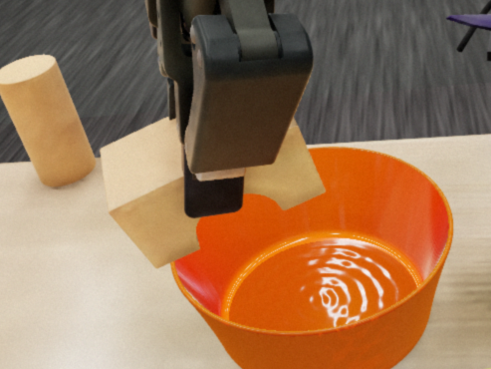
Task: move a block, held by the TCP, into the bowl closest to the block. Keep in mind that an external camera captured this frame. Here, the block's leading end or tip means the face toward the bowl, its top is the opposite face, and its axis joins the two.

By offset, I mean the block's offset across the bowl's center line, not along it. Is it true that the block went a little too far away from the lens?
Yes
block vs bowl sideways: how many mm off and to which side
29.8 mm, left
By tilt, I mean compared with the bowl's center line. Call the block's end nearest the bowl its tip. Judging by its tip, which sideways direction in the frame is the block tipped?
Right
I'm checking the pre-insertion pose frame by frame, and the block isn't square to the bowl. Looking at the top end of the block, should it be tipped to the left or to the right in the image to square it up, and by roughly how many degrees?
To the right, about 10°
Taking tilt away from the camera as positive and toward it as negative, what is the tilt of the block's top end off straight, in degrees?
-10°
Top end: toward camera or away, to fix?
away
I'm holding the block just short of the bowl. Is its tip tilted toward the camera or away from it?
Away from the camera.
